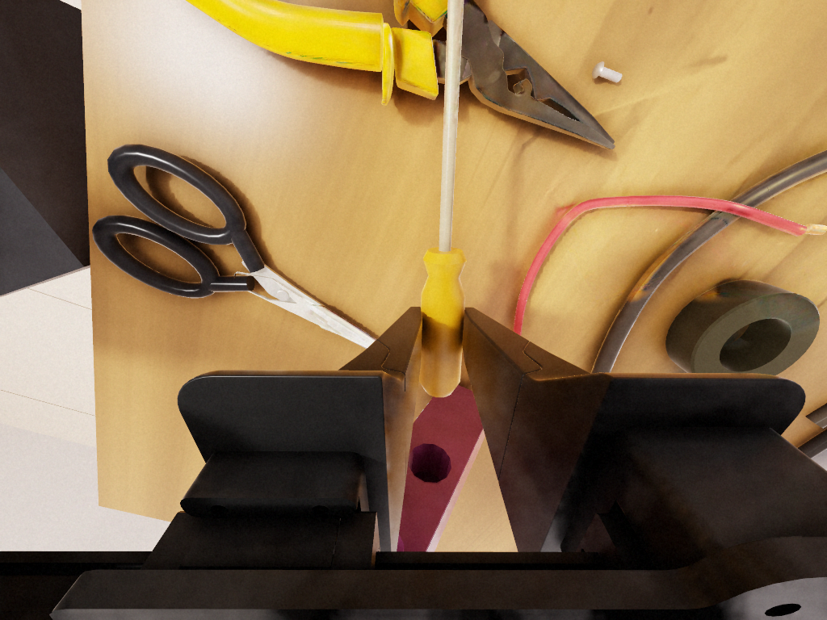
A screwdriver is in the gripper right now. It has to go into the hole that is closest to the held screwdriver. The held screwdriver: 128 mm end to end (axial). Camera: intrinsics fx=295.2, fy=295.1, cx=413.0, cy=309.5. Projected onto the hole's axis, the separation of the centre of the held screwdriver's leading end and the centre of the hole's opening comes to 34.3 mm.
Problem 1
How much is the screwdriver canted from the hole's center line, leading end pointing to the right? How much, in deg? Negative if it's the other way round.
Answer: +5
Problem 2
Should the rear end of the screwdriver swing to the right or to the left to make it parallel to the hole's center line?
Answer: Right
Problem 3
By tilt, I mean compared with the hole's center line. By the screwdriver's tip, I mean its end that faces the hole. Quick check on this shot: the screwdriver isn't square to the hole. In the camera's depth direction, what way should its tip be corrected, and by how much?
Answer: Away from the camera, 2°
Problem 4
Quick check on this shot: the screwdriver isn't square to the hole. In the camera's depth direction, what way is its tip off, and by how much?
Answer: Toward the camera, 2°
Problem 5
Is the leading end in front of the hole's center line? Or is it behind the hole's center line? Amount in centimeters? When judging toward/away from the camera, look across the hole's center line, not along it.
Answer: 0.77 cm behind
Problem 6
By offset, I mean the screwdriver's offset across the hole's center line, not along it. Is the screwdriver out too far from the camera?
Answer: Yes
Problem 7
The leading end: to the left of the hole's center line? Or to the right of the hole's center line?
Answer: Left
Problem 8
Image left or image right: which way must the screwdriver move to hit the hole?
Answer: Image right
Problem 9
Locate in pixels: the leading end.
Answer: (438, 390)
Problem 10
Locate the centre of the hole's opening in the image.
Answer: (429, 461)
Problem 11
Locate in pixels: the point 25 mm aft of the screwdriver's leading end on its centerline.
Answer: (441, 336)
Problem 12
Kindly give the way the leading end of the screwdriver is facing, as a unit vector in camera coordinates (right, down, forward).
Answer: [0.00, 0.92, 0.39]
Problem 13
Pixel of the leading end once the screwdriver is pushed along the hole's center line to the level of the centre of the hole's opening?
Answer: (429, 446)
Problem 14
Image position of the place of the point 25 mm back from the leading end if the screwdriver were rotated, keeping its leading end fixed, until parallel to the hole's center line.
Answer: (447, 339)
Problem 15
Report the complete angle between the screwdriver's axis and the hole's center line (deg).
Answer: 6
